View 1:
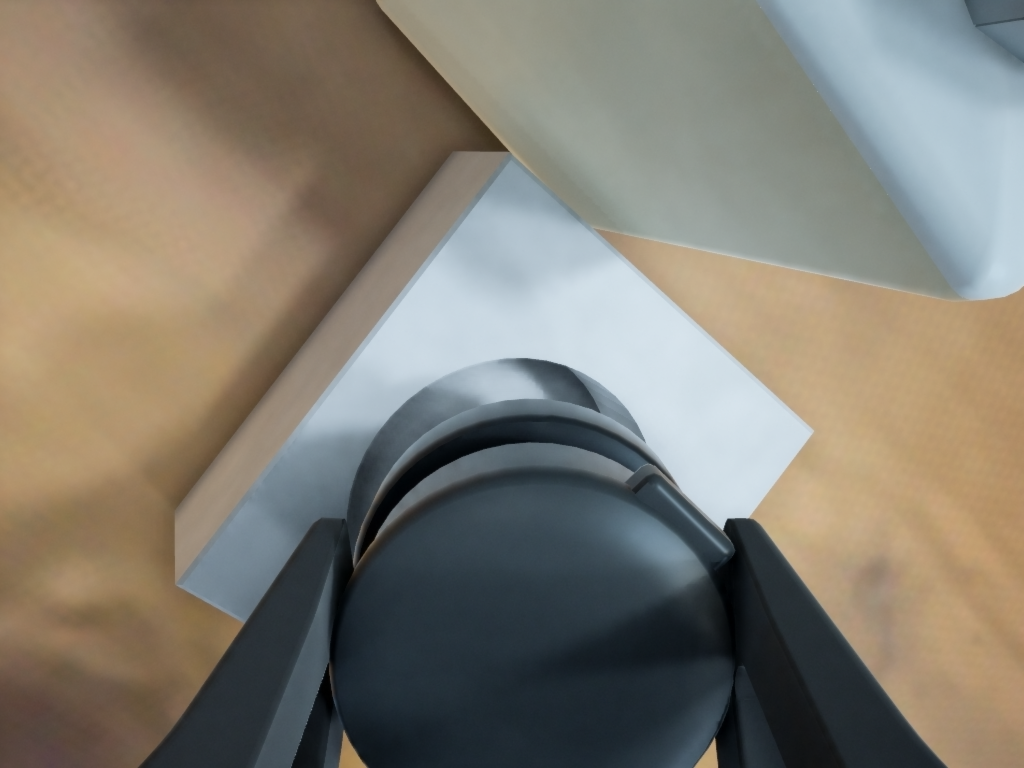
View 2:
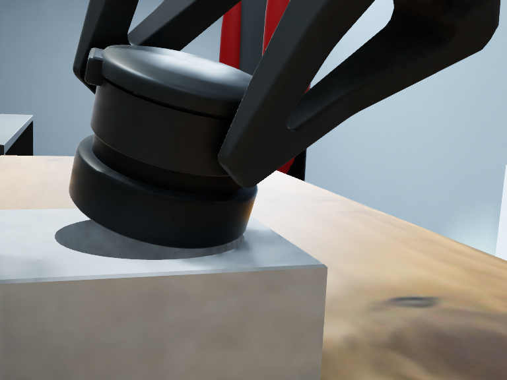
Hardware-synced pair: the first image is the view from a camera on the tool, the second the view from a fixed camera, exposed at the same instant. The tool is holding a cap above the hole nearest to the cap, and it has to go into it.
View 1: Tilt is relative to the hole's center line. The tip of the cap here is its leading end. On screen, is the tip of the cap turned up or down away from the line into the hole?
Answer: down
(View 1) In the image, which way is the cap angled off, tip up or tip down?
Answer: Tip down
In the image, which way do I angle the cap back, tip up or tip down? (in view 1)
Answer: Tip up
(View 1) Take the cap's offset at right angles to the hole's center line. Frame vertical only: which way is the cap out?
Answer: Toward the bottom
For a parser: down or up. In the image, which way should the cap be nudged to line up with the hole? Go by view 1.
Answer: up
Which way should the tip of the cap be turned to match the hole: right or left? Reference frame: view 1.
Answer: Left
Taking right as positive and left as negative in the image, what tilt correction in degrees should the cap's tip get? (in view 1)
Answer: -16°
